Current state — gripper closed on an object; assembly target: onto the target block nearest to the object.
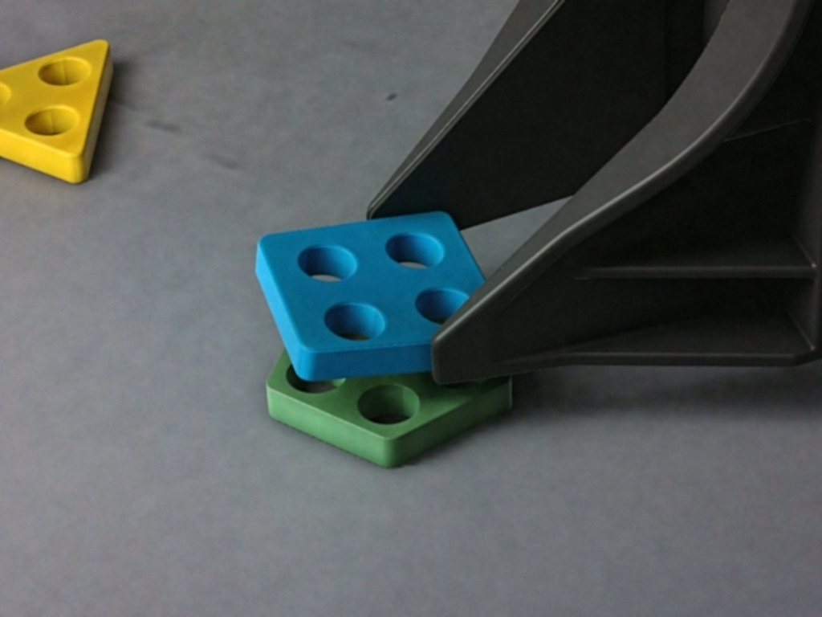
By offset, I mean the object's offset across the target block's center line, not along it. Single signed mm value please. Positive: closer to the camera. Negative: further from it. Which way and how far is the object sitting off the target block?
-1
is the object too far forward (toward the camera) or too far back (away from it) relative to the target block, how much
too far back, 1 mm
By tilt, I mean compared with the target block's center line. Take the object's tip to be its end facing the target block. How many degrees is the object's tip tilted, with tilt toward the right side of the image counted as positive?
-8.1°
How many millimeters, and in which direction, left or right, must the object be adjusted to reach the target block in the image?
2 mm, right
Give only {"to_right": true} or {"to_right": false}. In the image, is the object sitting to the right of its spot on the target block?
{"to_right": false}
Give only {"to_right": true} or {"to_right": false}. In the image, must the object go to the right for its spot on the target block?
{"to_right": true}
